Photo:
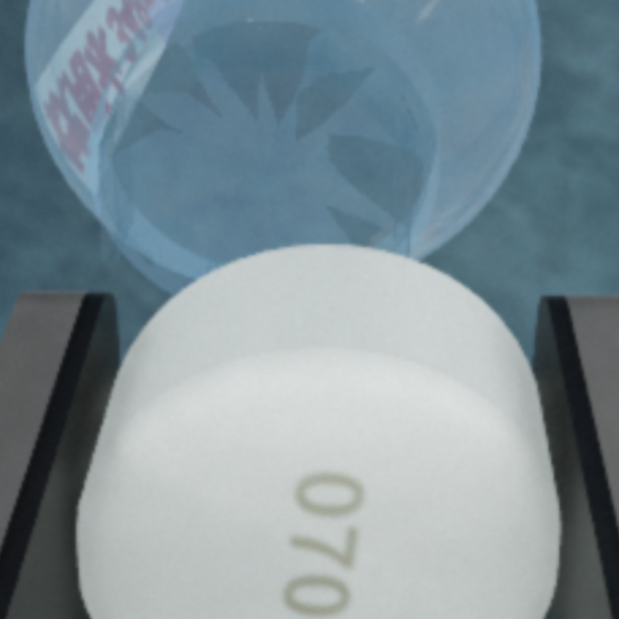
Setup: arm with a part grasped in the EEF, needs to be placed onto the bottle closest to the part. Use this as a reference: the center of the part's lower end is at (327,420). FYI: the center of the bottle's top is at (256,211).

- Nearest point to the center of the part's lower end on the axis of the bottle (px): (239,297)
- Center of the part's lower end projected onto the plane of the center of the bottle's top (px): (334,324)
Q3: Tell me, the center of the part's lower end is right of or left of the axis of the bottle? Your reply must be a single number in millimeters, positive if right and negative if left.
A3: 9
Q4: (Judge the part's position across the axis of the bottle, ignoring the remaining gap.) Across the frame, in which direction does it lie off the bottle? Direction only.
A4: right
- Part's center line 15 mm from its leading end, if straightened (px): (317,553)
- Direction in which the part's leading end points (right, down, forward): [-0.04, -0.35, 0.94]
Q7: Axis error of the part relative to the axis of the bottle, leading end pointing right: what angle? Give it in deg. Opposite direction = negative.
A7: -0.9
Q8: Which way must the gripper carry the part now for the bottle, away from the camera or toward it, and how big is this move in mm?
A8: Toward the camera, 11 mm.
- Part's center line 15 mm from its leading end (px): (320,555)
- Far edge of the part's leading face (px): (303,583)
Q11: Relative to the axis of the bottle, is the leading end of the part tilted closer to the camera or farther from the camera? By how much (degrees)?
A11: Closer, 0.4°
